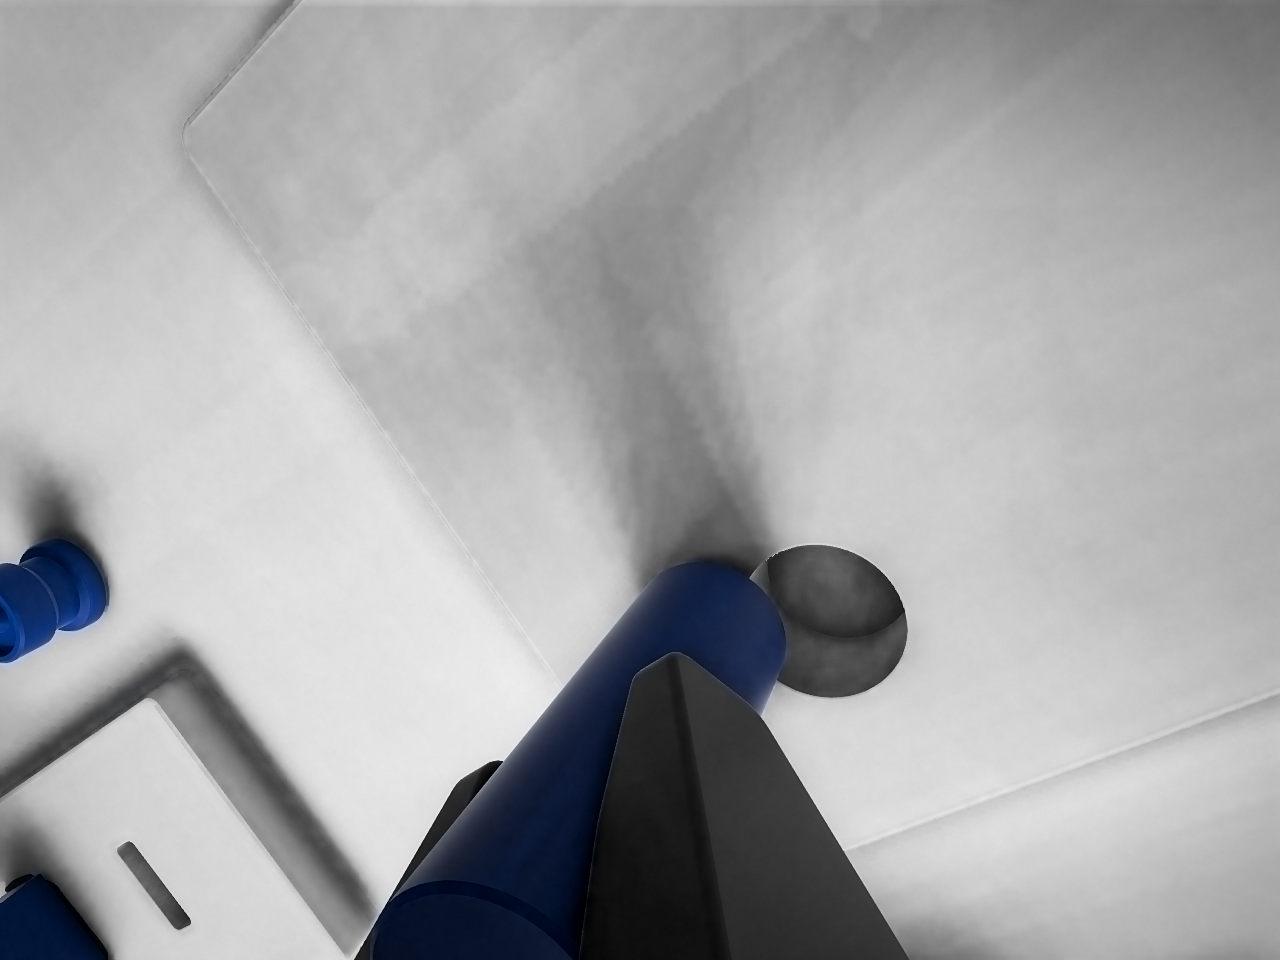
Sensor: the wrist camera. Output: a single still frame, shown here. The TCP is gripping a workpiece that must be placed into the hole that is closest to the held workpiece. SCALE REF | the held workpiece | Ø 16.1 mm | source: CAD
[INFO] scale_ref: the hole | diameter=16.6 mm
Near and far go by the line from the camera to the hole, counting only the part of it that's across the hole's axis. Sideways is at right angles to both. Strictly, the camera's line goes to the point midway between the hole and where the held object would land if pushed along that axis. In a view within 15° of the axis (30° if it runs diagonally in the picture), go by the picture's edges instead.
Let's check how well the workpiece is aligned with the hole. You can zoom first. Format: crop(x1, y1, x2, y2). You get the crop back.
crop(430, 250, 1140, 960)
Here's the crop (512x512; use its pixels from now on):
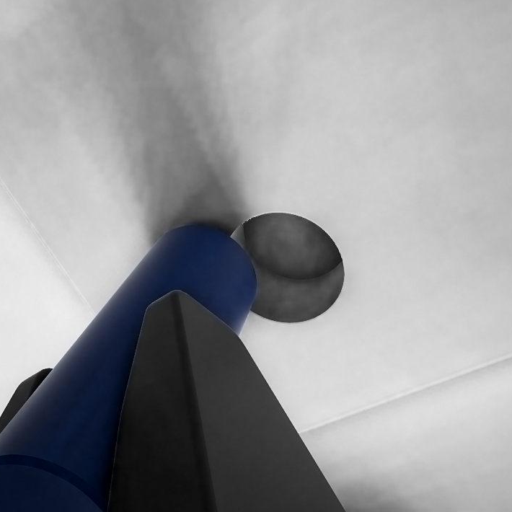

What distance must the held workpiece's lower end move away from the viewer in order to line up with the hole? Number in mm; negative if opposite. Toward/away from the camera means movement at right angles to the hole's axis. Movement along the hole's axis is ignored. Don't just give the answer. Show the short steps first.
Leading end at x=201, y=276, hole at x=281, y=269
Gap along the axis ≈ 2.9 mm
Pushed straight in, it lands at x=206, y=267
Its miss has a component of 32.1 px away from the viewer
Scale that way ≈ 6.13 px/mm
Offset = 32.1 / 6.13 = 5.2 mm
Final answer: -5.2

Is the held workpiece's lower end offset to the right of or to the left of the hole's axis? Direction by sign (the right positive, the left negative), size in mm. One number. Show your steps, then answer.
Leading end at x=201, y=276, hole at x=281, y=269
Gap along the axis ≈ 2.9 mm
Pushed straight in, it lands at x=206, y=267
Its miss has a component of 68.7 px to the left
Scale that way ≈ 7.08 px/mm
Offset = 68.7 / 7.08 = 9.7 mm
Final answer: -9.7

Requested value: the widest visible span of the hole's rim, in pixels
122 px

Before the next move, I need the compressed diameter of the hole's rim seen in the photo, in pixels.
105 px

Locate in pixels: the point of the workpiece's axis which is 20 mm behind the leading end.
x=156, y=350

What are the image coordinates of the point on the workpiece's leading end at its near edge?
x=222, y=230

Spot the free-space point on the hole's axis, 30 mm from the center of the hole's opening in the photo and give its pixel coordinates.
x=235, y=395

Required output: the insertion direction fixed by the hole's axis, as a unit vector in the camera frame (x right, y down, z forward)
[0.32, -0.31, 0.90]
